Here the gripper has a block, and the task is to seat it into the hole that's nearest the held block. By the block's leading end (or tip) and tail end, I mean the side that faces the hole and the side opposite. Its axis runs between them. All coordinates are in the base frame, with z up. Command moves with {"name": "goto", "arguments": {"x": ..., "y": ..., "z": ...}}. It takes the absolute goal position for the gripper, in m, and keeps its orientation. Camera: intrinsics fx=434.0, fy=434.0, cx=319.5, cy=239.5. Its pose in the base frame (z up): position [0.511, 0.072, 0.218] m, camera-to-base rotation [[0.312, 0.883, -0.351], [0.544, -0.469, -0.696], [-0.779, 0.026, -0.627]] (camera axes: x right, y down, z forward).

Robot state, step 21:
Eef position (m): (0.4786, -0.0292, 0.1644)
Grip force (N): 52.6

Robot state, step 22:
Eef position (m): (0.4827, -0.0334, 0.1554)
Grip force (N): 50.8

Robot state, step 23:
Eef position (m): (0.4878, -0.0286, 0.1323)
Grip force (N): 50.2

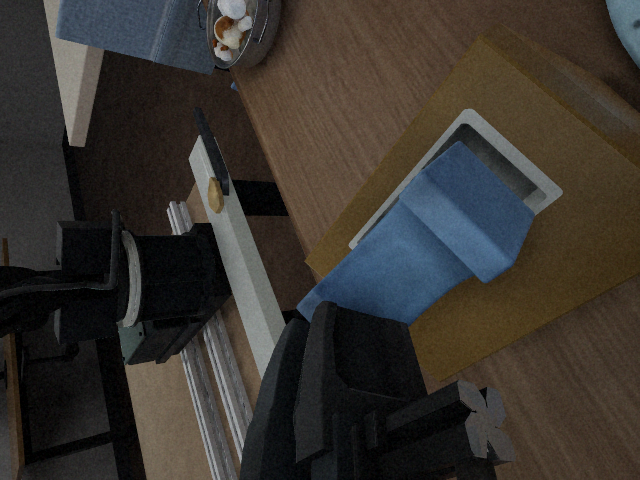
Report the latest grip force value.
50.2 N

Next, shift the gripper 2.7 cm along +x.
{"name": "goto", "arguments": {"x": 0.5148, "y": -0.0286, "z": 0.1323}}
